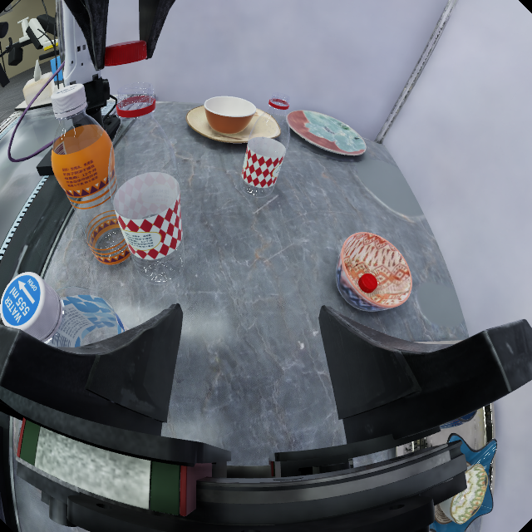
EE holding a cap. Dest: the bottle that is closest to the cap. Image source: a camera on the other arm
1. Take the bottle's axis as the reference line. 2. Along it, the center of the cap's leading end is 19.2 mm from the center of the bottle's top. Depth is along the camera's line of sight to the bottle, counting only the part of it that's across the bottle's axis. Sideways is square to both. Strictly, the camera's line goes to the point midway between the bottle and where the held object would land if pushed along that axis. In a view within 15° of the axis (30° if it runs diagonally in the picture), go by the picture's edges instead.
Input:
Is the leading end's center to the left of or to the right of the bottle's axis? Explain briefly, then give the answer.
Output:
Leading end at [125, 60], bottle at [135, 87]
Gap along the axis ≈ 19.2 mm
Pushed straight on, it lands at [126, 86]
Its miss has a component of 8.6 px left
Scale that way ≈ 1.46 px/mm
Offset = 8.6 / 1.46 = 5.9 mm
Answer: left
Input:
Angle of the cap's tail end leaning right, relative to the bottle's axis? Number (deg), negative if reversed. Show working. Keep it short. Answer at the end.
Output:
Leading end at [125, 60]
10 mm back along its center line: [124, 47]
If it were straight, that would be at [125, 47]
The difference has a component of 0.3 px left
At about 1.56 px/mm, that's 0.3 / 1.56 = 0.2 mm
Its tail end leans asin(0.2 / 10) = 1° that way, so its leading end points right
Answer: -1
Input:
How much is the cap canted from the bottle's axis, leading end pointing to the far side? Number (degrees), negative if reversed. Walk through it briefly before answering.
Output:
If it were straight, the cap would be seen about 78° from end-on
It's seen about 82° from end-on
Its tail end leans 82 - 78 = 4° to the far side, so its leading end points to the near side
Answer: -4
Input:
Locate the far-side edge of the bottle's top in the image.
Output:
[134, 82]
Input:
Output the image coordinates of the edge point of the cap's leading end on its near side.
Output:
[125, 64]
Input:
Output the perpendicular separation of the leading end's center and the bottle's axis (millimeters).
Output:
8.2
